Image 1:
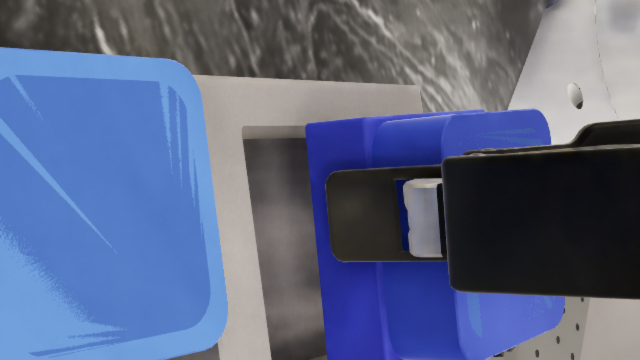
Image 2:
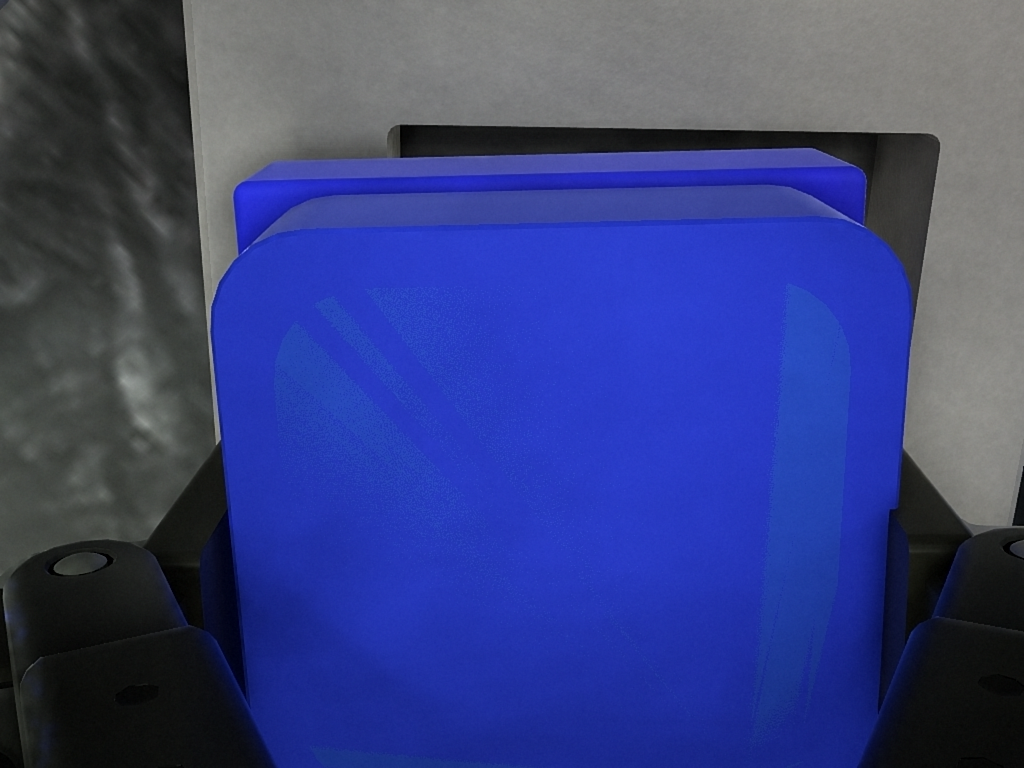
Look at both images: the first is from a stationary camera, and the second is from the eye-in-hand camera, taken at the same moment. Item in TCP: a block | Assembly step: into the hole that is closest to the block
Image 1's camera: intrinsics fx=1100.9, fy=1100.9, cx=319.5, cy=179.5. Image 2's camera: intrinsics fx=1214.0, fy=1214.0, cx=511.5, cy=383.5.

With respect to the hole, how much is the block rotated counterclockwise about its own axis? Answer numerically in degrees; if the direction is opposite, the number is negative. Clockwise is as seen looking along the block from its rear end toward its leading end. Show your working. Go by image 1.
Across its leading end, its midline runs from (373, 118) to (394, 345)
Matched to the hole, that would run from (375, 118) to (392, 346)
So it's rolled about 2° counterclockwise
Answer: 2
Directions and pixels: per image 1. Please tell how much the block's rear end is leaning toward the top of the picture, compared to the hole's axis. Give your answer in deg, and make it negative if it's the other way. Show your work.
Leading end at (384, 232)
10 mm back along its center line: (414, 231)
If it were straight, that would be at (414, 228)
The difference has a component of 2.9 px toward the bottom of the picture
At about 3.69 px/mm, that's 2.9 / 3.69 = 0.8 mm
Its rear end leans asin(0.8 / 10) = 5° that way, so its leading end points toward the top of the picture
Answer: -5
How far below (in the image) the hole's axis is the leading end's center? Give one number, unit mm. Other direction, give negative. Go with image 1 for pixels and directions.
-1.4
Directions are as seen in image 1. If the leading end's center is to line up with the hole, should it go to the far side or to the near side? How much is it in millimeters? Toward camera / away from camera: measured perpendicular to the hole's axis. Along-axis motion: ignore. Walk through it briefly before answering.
Image 1: leading end at (384, 232), hole at (335, 243)
Image 2: leading end at (547, 418), hole at (649, 388)
Let g be the gap along the axis, d the offset away from image 1's camera, and s the offset downward in image 1
s ≈ -1.4 mm
In image 1 it looks 13.7 mm out along the axis: 0.8 g + 0.6 d = 13.7
In image 2 it looks -12.7 mm across the axis (right is positive): -0.93 d + 0.37 s = -12.7
Solving: g = 7.3 mm, d = 13.1 mm
Answer: Near side, 13.1 mm
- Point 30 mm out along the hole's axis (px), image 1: (429, 231)
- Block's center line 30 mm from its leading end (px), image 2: (559, 517)
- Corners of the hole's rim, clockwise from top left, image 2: (386, 124), (942, 133), (870, 611), (395, 608)
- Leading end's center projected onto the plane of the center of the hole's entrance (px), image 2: (544, 396)
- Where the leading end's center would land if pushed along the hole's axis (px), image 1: (362, 235)
